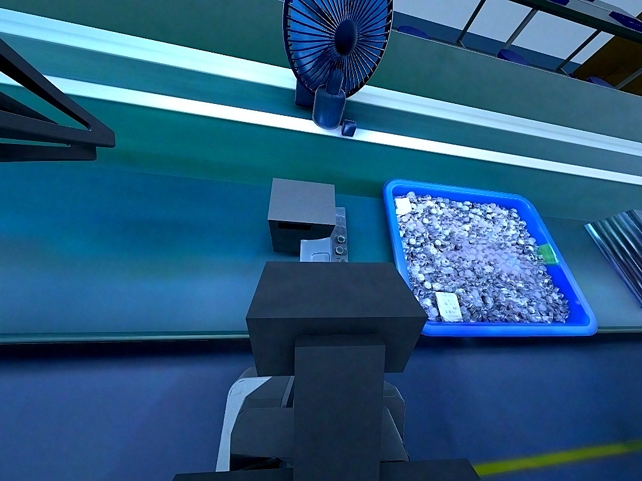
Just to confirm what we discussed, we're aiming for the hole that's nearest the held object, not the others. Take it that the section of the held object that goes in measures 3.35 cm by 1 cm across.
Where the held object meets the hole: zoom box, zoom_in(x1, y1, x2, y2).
zoom_in(250, 180, 370, 300)
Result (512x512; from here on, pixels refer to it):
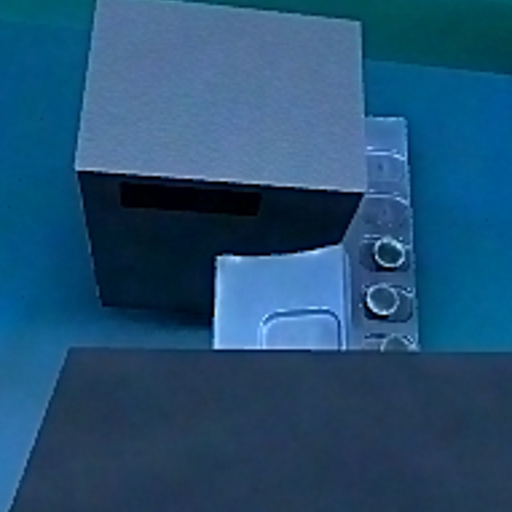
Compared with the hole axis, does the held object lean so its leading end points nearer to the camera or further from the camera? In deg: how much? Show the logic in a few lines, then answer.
If it were straight, the held object would be seen about 66° from end-on
It's seen about 67° from end-on
Its rear end leans 67 - 66 = 1° further from the camera, so its leading end points nearer to the camera
=> 1° nearer
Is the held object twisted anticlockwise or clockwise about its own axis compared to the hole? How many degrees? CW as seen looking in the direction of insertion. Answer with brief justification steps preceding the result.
Across its leading end, its midline runs from (221, 262) to (346, 251)
Matched to the hole, that would run from (218, 253) to (345, 260)
So it's rolled about 21° anticlockwise
=> 21° anticlockwise
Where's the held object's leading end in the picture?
(283, 257)
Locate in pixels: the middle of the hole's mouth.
(190, 199)
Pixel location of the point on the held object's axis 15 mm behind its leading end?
(283, 311)
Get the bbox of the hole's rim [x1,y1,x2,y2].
[118, 181, 262, 216]
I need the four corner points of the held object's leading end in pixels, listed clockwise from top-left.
(215, 255), (343, 243), (349, 258), (226, 269)
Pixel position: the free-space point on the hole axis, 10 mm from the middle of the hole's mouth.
(188, 233)
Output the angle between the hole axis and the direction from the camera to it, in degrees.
62
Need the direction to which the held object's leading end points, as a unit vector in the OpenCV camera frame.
[-0.01, -0.92, 0.40]
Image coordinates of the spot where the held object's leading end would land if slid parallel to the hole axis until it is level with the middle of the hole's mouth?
(283, 201)
